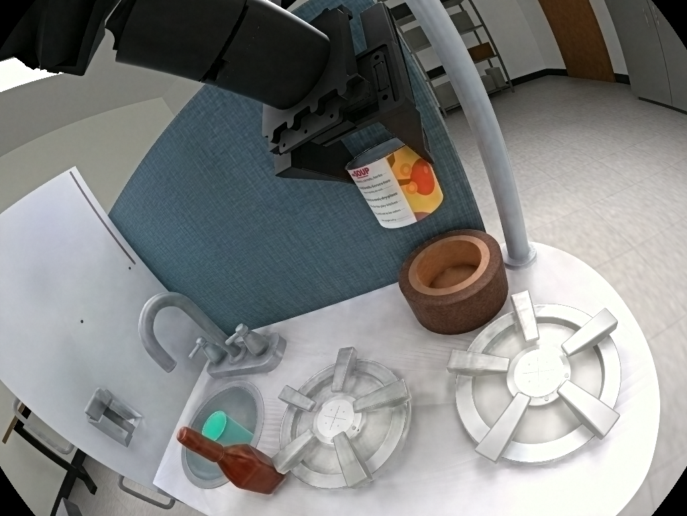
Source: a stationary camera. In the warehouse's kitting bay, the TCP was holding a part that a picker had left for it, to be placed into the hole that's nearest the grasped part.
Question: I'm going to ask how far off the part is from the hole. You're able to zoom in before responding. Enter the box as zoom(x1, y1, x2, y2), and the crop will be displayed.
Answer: zoom(310, 70, 560, 320)
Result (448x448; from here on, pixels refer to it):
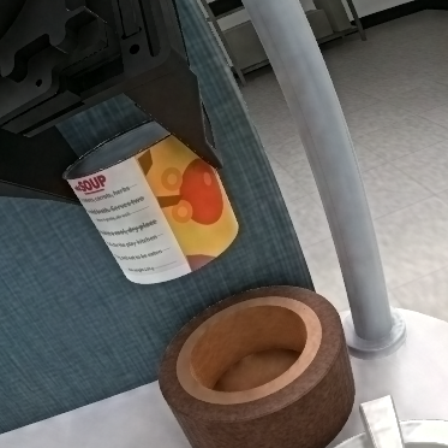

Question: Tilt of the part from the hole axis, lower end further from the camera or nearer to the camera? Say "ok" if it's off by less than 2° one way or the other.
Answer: ok

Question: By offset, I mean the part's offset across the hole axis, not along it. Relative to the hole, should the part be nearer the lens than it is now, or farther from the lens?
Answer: Nearer

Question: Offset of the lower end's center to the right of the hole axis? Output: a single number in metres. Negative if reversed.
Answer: -0.0105

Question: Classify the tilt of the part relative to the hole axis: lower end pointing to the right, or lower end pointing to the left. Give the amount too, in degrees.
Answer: 0°

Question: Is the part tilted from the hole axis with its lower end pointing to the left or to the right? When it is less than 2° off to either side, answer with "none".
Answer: none

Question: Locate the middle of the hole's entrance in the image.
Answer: (246, 345)

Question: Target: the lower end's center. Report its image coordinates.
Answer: (180, 246)

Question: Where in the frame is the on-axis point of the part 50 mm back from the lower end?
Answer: (132, 152)

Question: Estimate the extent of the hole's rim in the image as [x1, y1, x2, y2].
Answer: [189, 305, 307, 392]

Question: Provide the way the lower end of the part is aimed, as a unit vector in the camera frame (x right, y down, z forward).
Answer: [0.50, 0.75, 0.43]

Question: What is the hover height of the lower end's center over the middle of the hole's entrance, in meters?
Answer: 0.0642 m
